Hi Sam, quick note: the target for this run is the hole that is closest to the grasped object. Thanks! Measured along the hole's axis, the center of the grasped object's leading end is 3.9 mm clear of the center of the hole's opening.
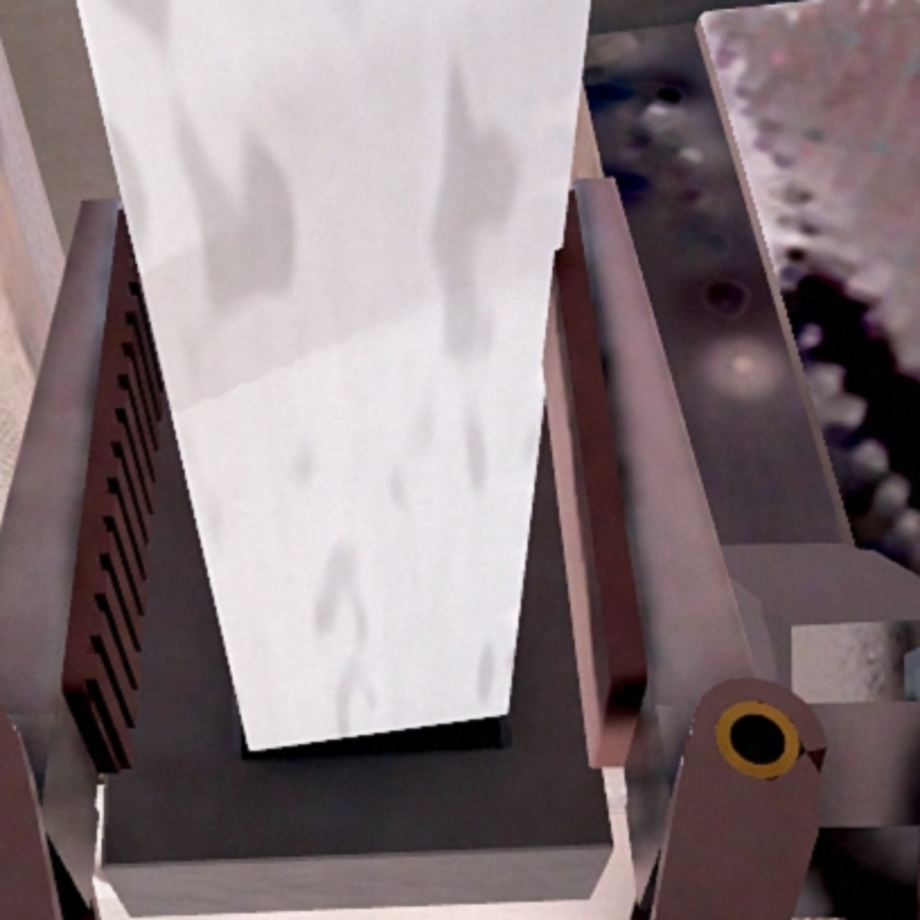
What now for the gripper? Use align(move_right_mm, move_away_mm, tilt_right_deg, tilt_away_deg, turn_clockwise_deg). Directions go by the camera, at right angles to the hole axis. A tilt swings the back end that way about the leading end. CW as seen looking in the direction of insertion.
align(-0.2, 0.1, 1, -4, 6)
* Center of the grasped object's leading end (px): [369, 678]
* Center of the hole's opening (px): [368, 686]
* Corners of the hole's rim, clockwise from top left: [232, 628], [497, 616], [513, 747], [233, 759]
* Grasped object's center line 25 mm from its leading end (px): [365, 607]
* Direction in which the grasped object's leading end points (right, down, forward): [0.08, 0.61, 0.79]
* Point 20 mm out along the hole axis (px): [367, 639]
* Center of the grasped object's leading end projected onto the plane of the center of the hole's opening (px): [369, 686]
